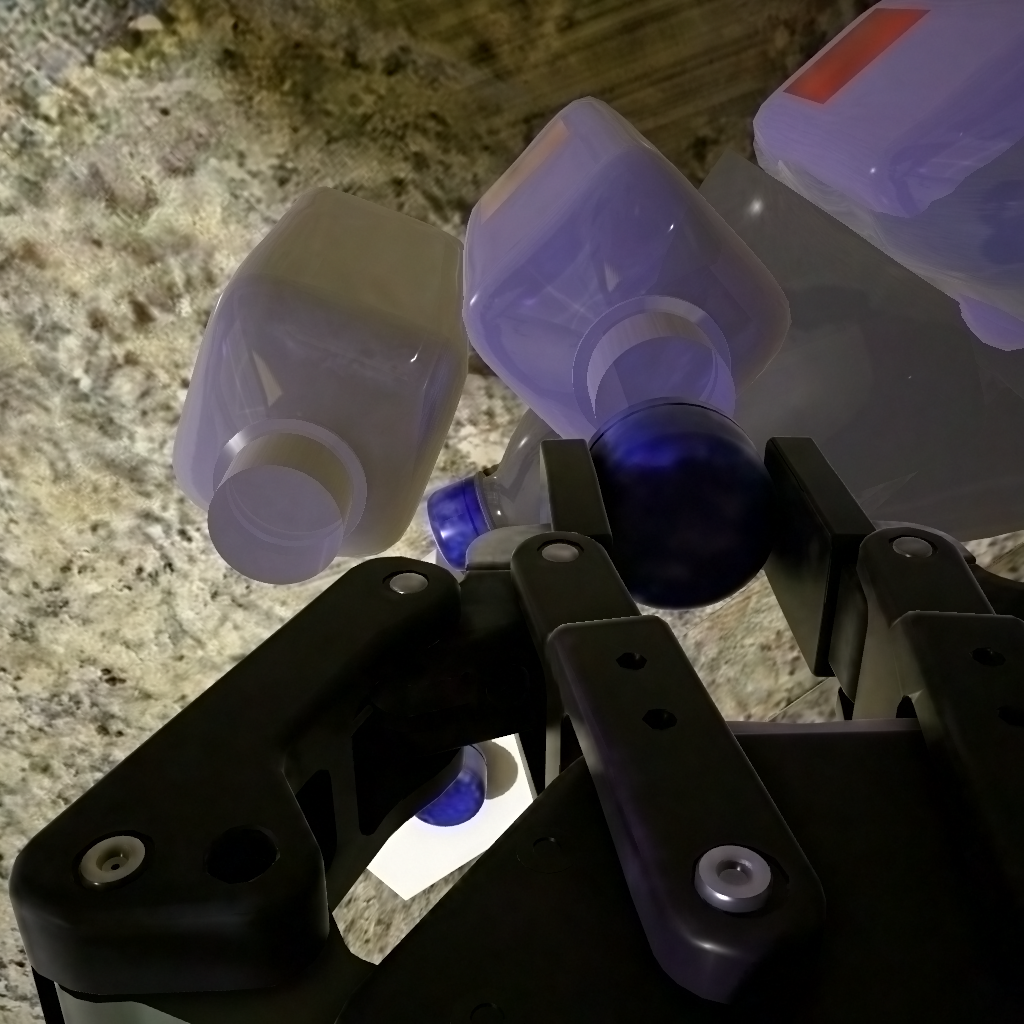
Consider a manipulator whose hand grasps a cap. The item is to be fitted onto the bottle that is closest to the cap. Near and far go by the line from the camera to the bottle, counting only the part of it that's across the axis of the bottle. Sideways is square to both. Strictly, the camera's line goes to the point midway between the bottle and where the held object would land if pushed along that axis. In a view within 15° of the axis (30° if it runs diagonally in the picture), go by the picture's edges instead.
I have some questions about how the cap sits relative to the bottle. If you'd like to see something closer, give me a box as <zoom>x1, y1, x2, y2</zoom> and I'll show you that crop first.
<zoom>460, 290, 860, 690</zoom>
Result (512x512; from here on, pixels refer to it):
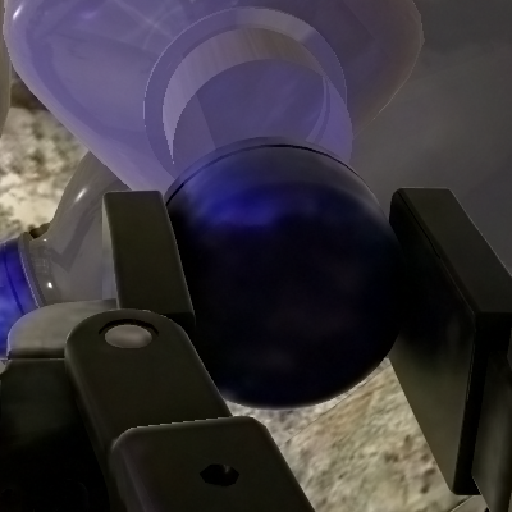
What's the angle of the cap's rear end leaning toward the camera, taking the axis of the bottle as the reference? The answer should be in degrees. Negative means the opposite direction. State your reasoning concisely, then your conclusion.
Leading end at (263, 246)
10 mm back along its center line: (276, 279)
If it were straight, that would be at (277, 280)
The difference has a component of 1.5 px toward the camera
At about 7.09 px/mm, that's 1.5 / 7.09 = 0.2 mm
Its rear end leans asin(0.2 / 10) = 1° that way, so its leading end points away from the camera
=> 1
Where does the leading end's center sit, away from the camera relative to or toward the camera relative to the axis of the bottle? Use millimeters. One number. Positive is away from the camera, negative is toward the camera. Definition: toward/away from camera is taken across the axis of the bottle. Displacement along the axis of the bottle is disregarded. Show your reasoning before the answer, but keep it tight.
Leading end at (263, 246), bottle at (262, 146)
Gap along the axis ≈ 22.1 mm
Pushed straight on, it lands at (239, 182)
Its miss has a component of 23.9 px away from the camera
Scale that way ≈ 6.34 px/mm
Offset = 23.9 / 6.34 = 3.8 mm
=> 3.8
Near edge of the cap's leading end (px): (220, 145)
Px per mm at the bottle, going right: 7.1
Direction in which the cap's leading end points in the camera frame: [-0.02, -0.43, 0.90]
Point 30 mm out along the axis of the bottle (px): (302, 232)
